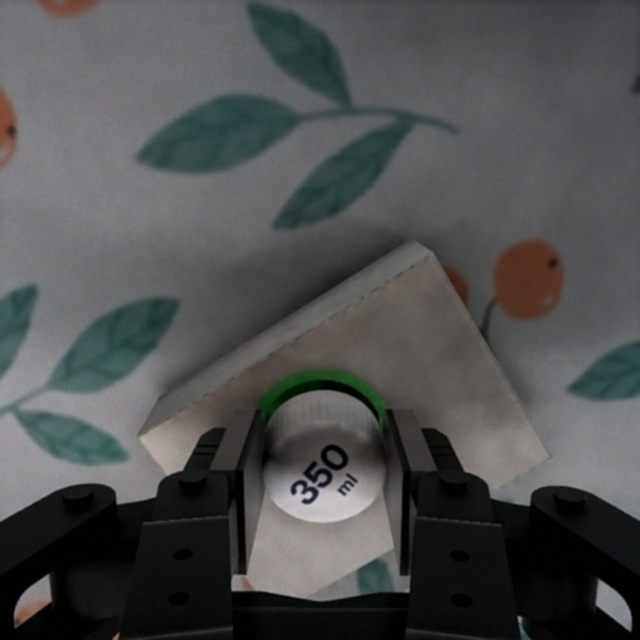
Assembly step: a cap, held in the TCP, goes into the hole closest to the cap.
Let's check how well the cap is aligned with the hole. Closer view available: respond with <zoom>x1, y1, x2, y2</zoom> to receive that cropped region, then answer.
<zoom>250, 300, 470, 520</zoom>
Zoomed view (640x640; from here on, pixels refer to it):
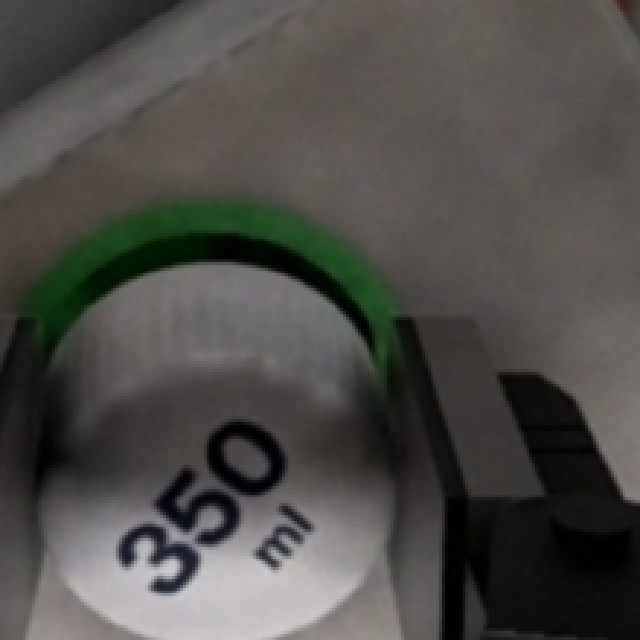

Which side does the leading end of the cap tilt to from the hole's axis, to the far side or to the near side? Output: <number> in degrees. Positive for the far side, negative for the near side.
-11

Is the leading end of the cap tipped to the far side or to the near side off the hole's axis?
near side

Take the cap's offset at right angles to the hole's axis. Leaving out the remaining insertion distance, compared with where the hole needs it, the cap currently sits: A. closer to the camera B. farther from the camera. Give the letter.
A

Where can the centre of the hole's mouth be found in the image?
[207, 403]

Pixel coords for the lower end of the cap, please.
[210, 407]

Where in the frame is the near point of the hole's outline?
[191, 233]

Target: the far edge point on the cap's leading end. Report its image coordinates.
[223, 542]

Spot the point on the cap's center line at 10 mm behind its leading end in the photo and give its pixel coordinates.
[215, 478]

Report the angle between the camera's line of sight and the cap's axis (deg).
35°

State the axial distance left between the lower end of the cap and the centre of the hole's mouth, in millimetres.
5 mm

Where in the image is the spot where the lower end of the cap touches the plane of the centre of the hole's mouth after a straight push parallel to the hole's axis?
[208, 383]

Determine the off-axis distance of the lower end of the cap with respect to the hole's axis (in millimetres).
2 mm
